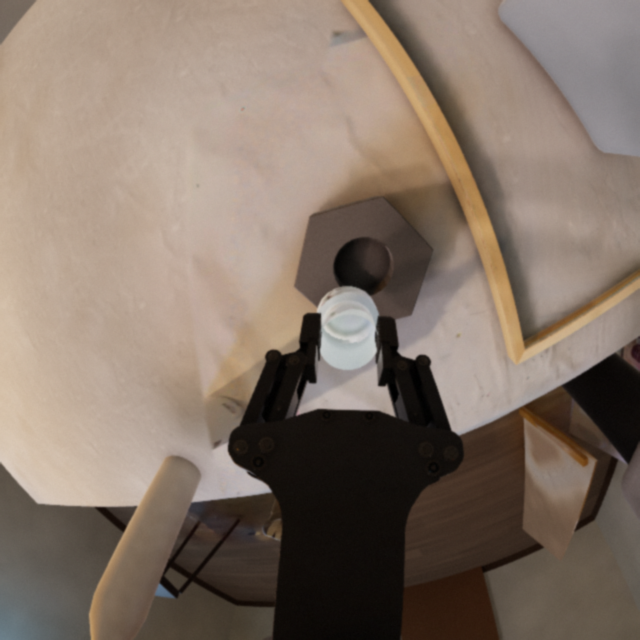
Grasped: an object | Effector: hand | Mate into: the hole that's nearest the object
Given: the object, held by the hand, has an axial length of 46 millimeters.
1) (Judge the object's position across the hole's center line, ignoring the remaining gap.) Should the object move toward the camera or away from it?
toward

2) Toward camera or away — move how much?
20.6 mm toward the camera.

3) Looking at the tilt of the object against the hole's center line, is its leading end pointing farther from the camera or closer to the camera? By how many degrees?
3.1° farther

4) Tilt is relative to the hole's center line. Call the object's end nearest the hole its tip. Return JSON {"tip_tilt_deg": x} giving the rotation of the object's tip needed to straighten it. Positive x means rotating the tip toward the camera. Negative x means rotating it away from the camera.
{"tip_tilt_deg": 3.1}
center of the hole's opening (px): [363, 267]
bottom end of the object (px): [346, 314]
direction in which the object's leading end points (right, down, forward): [0.06, -0.33, 0.94]
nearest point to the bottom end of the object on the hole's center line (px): [367, 278]
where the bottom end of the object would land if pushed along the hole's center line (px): [345, 299]
